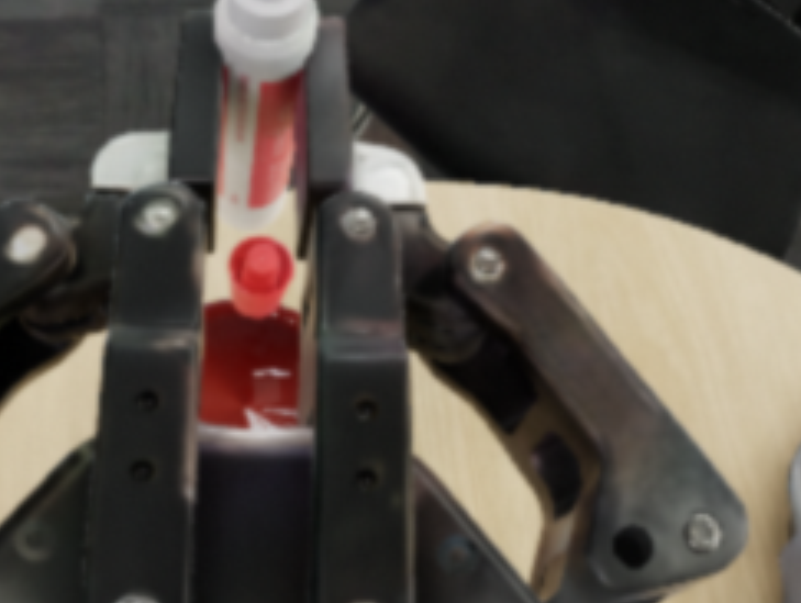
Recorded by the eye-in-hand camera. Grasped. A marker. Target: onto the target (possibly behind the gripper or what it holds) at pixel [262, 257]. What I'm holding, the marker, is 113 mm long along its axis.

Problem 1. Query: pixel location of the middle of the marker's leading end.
[247, 196]

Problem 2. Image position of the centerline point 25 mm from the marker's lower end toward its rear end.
[251, 159]

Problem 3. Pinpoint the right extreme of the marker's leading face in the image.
[284, 201]

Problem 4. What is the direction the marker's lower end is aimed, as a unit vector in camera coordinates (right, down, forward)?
[-0.02, 0.41, 0.91]

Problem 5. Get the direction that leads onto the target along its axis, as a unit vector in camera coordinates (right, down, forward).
[-0.04, 0.55, 0.84]

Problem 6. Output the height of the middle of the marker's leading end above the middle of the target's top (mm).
36.0 mm

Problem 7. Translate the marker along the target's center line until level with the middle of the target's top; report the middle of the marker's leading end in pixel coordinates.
[240, 258]

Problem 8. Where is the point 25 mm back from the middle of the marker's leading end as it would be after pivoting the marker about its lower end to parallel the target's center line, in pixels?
[253, 143]

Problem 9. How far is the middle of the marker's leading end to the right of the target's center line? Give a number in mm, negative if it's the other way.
-6.1

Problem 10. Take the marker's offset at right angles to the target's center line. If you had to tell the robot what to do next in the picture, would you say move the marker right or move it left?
I'd say move it right.

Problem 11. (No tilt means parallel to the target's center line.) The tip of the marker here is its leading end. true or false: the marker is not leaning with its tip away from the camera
false

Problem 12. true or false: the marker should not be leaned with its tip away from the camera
true
